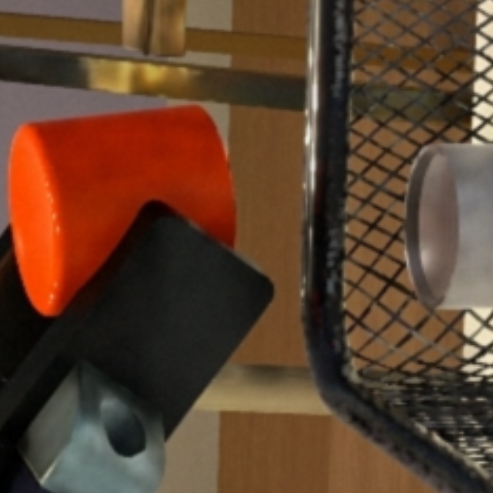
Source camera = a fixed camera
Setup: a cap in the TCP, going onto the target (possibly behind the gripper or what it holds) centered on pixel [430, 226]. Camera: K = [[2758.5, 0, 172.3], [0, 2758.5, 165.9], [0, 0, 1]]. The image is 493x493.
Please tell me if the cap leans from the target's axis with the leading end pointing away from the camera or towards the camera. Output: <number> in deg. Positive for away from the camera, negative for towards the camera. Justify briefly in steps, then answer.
If it were straight, the cap would be seen about 75° from end-on
It's seen about 73° from end-on
Its rear end leans 75 - 73 = 2° towards the camera, so its leading end points away from the camera
=> +2
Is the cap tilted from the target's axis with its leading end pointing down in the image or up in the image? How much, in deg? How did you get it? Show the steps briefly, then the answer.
Leading end at [205, 200]
20 mm back along its center line: [67, 215]
If it were straight, that would be at [65, 201]
The difference has a component of 14.9 px down in the image
At about 7.26 px/mm, that's 14.9 / 7.26 = 2.1 mm
Its rear end leans asin(2.1 / 20) = 6° that way, so its leading end points up in the image
=> 6° up
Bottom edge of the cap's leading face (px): [215, 297]
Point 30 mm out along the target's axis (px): [227, 227]
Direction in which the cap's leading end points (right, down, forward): [0.95, -0.10, 0.28]
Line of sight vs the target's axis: 71°
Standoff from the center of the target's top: 33.3 mm
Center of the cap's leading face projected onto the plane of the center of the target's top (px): [431, 199]
